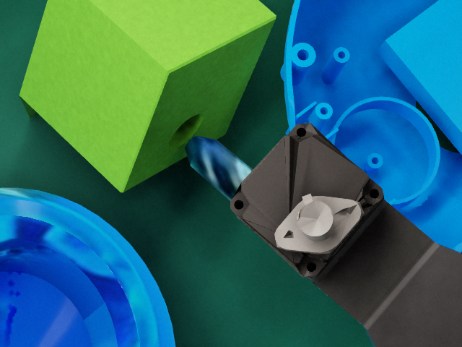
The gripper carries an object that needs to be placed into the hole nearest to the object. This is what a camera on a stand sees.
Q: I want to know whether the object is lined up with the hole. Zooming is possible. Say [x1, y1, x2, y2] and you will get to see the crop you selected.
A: [150, 100, 250, 200]
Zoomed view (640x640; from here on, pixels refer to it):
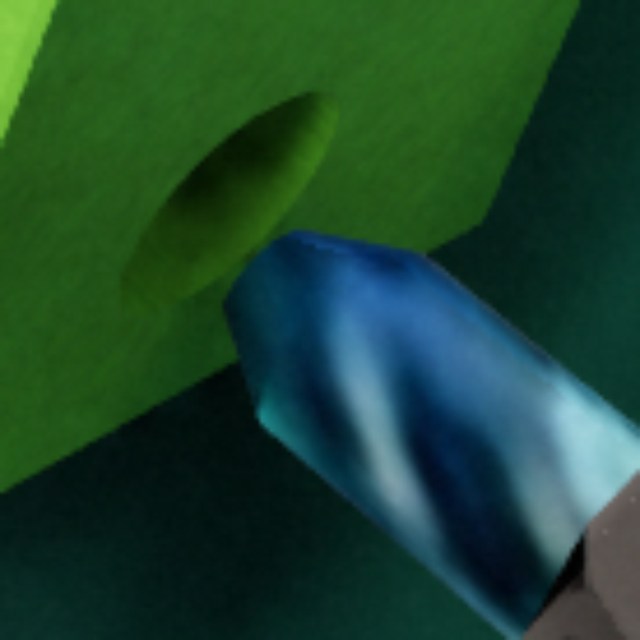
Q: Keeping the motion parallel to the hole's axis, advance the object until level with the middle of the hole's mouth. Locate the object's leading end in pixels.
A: [229, 240]
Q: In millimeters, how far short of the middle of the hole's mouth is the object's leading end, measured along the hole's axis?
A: 3 mm
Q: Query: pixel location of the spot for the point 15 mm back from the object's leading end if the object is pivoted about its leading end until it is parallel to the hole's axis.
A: [469, 460]
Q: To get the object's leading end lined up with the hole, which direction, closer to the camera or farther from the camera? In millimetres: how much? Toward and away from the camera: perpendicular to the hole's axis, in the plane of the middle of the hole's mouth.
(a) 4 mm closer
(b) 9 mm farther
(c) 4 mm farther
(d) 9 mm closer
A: a
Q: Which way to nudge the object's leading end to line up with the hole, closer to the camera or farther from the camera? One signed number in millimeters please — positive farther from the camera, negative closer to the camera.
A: -4
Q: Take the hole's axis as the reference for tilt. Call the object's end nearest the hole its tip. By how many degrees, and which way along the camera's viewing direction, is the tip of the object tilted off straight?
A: 6° away from the camera
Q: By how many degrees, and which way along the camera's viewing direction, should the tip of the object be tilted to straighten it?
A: 6° toward the camera
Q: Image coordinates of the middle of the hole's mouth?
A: [228, 203]
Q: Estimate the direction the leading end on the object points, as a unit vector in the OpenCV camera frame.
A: [-0.70, -0.59, 0.41]
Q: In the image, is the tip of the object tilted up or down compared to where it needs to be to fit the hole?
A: down
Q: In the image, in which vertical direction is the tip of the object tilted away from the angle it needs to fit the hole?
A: Down
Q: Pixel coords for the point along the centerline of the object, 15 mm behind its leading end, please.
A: [469, 444]
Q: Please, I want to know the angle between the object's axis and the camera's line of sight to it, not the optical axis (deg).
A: 64 deg
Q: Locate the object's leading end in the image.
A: [264, 272]
